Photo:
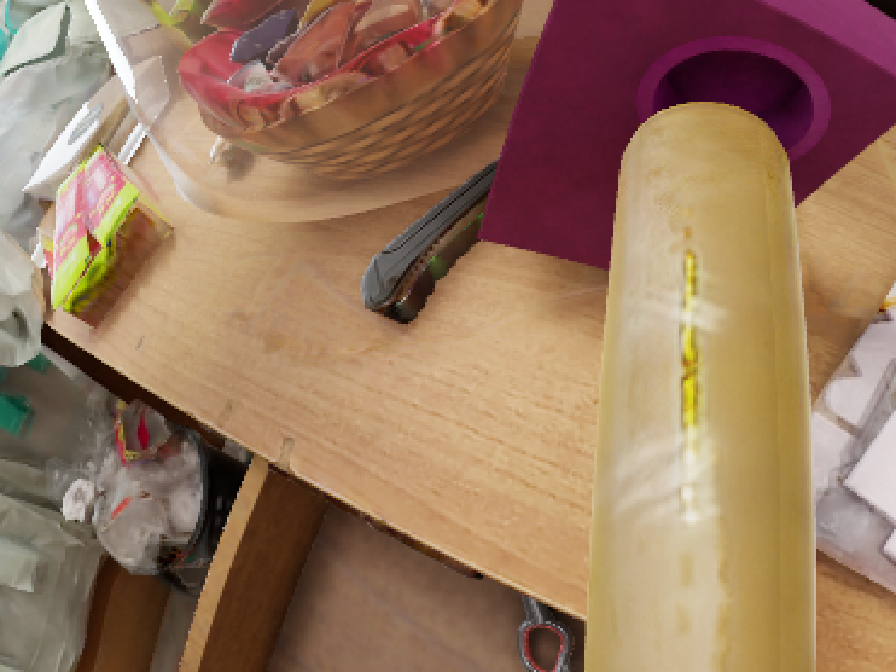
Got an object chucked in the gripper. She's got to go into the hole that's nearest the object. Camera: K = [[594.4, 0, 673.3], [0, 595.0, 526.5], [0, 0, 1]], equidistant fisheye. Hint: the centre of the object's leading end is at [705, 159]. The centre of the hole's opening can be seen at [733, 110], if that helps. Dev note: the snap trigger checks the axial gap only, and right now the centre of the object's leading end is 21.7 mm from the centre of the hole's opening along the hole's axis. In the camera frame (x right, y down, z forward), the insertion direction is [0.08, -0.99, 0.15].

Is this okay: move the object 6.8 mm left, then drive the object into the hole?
Not yet. That move goes the wrong way. Tilt the object's tail end 3 degrees left and 3 degrees farther from the camera, pivoting on its leading end. Shift the object 6.8 mm right. Then guide it straight in.

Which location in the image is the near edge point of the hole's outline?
[738, 49]

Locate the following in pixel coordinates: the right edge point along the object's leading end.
[782, 163]

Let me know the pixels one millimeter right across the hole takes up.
3.6

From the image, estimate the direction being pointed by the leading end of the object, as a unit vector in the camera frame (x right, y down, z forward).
[0.03, -0.98, 0.20]

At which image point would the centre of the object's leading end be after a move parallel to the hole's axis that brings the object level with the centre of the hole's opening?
[708, 108]

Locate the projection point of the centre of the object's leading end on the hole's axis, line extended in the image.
[731, 162]
